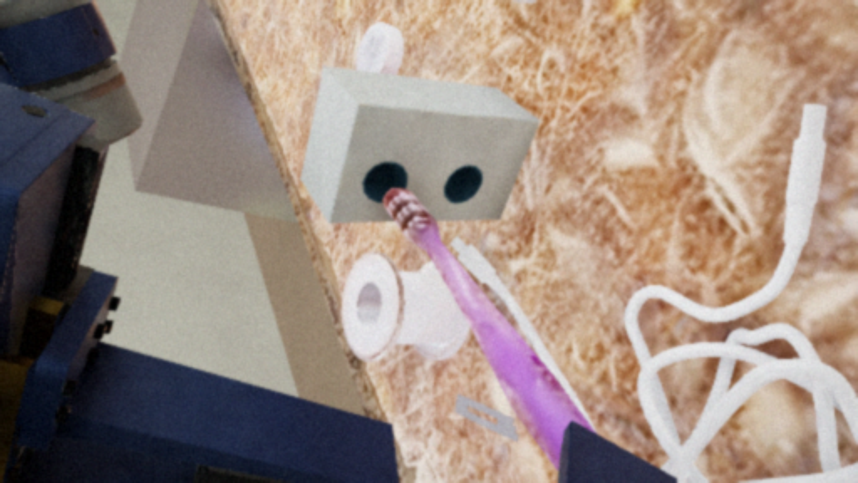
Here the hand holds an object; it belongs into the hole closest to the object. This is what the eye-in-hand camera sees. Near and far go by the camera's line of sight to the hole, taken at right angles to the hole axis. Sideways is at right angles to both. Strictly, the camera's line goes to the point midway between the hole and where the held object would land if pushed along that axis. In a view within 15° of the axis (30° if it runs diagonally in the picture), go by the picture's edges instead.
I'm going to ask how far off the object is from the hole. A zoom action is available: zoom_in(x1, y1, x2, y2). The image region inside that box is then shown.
zoom_in(350, 120, 520, 290)
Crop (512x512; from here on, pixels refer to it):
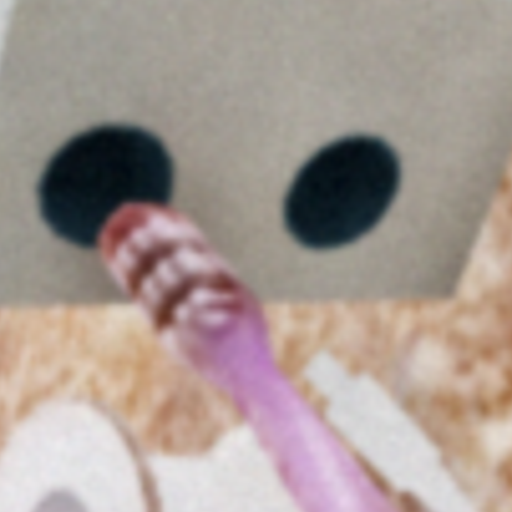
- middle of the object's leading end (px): (135, 223)
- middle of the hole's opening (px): (107, 188)
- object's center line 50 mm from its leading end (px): (294, 443)
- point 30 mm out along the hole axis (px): (208, 313)
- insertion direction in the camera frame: [-0.46, -0.57, 0.68]
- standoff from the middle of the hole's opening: 3 mm
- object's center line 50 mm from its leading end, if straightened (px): (317, 447)
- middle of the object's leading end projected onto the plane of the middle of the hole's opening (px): (124, 210)
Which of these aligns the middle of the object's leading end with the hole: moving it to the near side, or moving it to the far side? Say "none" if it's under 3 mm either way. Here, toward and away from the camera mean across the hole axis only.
near side
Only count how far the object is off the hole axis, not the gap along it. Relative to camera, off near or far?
Far
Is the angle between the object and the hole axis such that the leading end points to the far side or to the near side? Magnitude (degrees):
far side, 3°
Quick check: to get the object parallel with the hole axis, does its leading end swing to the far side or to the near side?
near side
